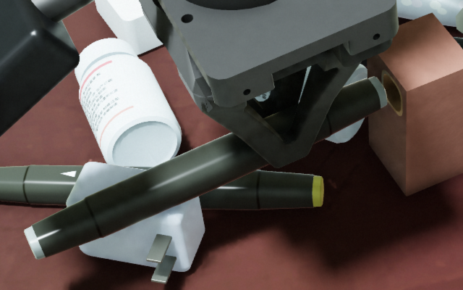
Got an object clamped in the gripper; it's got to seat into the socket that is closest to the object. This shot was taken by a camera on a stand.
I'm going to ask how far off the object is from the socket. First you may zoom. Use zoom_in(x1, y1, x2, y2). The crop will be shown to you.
zoom_in(330, 40, 430, 140)
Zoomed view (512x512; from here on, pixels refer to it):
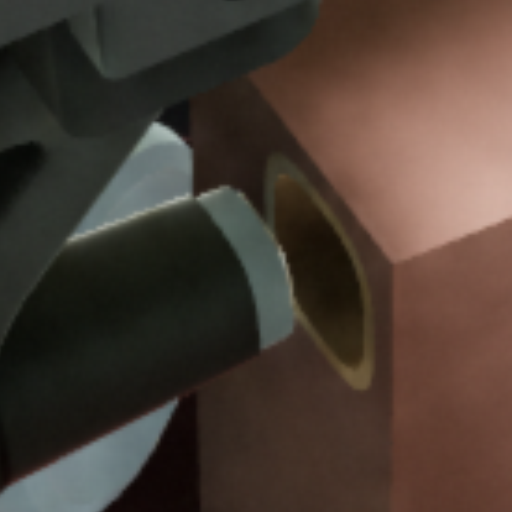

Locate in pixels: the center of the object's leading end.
[264, 258]

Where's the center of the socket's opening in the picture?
[318, 271]

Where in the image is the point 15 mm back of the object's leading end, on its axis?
[86, 335]

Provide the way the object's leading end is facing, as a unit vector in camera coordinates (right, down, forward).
[0.91, -0.40, 0.14]

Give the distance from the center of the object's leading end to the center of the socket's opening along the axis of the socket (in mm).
3.0 mm

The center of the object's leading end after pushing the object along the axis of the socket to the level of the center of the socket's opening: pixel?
[298, 244]

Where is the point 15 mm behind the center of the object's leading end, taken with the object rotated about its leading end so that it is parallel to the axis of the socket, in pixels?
[87, 328]

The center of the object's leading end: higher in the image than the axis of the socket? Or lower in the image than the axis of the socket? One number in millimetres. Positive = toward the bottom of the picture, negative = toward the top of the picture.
-2.5

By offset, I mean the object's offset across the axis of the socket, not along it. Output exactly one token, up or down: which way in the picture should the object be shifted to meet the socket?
down

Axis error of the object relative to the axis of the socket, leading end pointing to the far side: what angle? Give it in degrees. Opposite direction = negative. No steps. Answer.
-4

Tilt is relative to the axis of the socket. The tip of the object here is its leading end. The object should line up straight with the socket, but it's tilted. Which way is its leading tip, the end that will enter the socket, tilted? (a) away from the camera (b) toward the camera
b

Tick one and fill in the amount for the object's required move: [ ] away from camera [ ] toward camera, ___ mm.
Toward camera, 1.9 mm

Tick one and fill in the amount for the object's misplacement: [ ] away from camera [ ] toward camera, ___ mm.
Away from camera, 1.9 mm

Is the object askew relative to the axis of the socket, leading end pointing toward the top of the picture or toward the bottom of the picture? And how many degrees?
up, 2°

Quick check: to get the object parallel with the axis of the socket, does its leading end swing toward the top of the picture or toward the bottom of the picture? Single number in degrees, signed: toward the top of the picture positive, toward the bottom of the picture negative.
-2
